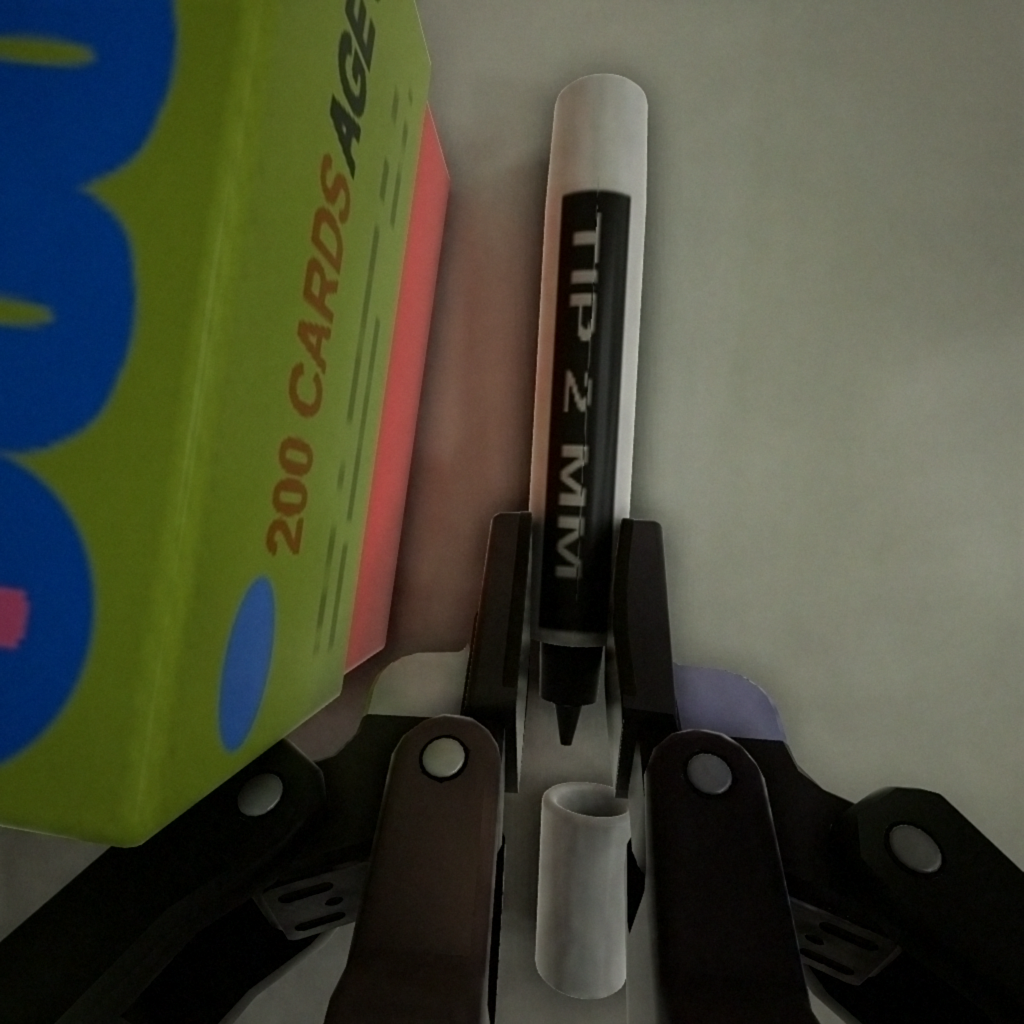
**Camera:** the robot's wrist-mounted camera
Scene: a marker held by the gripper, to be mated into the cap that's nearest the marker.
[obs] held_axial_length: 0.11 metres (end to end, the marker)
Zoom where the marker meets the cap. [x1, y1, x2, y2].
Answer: [350, 460, 750, 860]
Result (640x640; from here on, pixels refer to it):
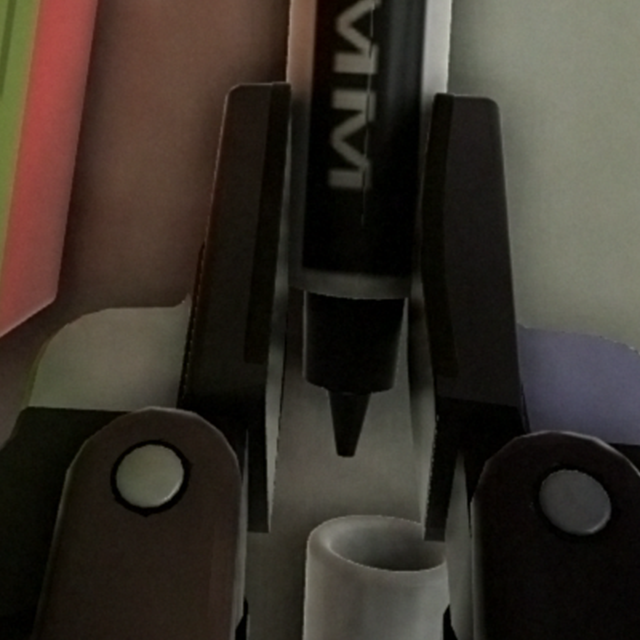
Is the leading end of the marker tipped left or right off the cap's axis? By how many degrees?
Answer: Right, 1°
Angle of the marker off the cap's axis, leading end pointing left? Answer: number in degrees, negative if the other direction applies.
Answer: -1
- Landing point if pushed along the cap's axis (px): (340, 531)
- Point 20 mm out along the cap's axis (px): (399, 349)
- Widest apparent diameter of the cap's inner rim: 118 px
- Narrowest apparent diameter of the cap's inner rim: 46 px
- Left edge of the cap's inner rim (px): (328, 535)
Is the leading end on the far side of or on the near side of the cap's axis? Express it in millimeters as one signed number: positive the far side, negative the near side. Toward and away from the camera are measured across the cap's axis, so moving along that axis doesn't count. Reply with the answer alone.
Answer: 1
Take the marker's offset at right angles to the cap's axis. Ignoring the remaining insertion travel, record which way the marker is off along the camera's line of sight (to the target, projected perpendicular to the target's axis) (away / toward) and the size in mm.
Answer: Away, 1 mm
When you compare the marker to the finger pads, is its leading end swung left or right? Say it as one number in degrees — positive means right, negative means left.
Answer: 0
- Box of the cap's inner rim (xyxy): [329, 519, 445, 568]
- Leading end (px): (345, 454)
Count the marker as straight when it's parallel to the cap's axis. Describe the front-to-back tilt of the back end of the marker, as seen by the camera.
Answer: Leaning toward the camera
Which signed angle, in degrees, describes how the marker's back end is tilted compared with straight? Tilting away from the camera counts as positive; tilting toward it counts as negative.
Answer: -2°
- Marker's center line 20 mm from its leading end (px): (356, 266)
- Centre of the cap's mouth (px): (386, 542)
